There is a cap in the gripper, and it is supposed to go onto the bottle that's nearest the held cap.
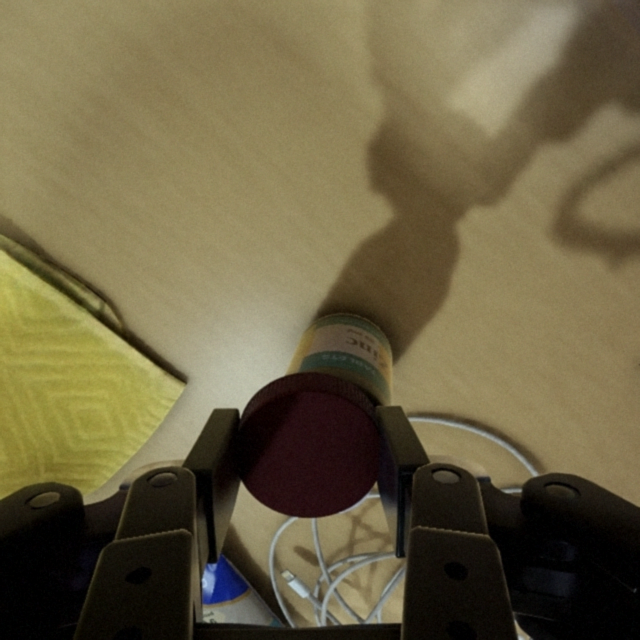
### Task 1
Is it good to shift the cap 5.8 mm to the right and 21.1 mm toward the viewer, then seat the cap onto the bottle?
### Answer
Not yet. That move goes the wrong way. Swing the cap's tail end 8 degrees to the left and 6 degrees away from the viewer, pivoting on its leading end. Move the cap 5.8 mm to the right and 21.1 mm away from the viewer. Then push it straight on.

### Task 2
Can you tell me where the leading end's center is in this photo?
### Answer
(309, 436)

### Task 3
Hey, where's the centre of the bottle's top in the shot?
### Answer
(320, 473)

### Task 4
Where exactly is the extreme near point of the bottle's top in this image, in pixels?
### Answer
(330, 430)

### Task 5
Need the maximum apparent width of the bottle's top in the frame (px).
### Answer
108 px

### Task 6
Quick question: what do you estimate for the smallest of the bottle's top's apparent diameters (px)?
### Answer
84 px

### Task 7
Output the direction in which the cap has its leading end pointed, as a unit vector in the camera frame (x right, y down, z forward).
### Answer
[-0.01, -0.32, 0.95]

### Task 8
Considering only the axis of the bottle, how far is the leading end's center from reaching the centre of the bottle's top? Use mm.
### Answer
9.5 mm

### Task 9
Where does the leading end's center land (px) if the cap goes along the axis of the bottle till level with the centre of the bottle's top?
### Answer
(314, 417)

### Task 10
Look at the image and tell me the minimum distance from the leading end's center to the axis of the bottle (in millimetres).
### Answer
21.9 mm
